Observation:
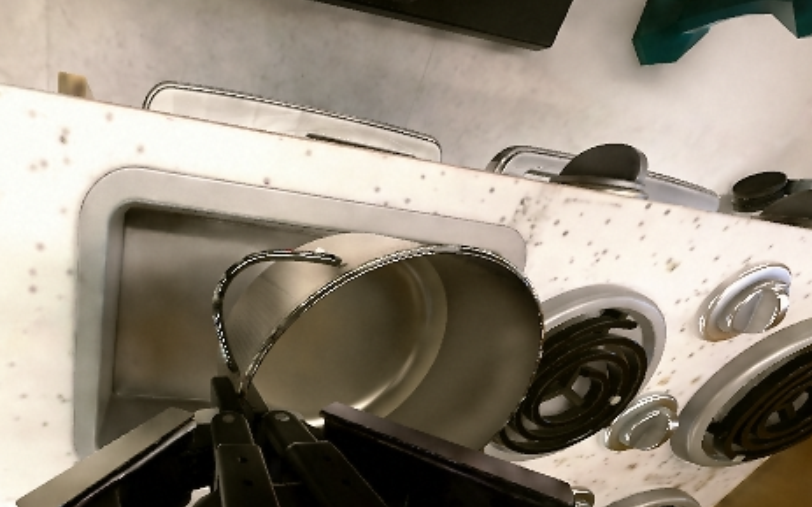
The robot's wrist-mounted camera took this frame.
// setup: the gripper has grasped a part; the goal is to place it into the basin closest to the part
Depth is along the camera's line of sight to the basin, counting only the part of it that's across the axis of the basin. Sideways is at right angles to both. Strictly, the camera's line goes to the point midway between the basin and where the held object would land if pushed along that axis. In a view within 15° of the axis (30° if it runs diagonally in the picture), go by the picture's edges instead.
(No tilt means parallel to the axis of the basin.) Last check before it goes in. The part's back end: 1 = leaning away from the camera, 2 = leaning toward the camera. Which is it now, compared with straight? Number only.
1

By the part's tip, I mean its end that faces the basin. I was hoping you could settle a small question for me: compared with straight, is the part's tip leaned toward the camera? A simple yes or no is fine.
Yes
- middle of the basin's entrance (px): (285, 366)

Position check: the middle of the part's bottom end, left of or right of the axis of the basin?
right

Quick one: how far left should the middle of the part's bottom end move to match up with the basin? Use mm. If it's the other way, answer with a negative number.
22
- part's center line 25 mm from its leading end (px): (342, 365)
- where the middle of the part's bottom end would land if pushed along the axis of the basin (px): (304, 329)
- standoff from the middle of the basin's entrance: 20 mm

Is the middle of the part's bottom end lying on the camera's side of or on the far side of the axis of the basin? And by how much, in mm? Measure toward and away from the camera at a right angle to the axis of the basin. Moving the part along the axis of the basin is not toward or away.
11 mm to the camera's side

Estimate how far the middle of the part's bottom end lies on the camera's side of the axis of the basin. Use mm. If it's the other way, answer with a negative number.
11
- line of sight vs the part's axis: 37°
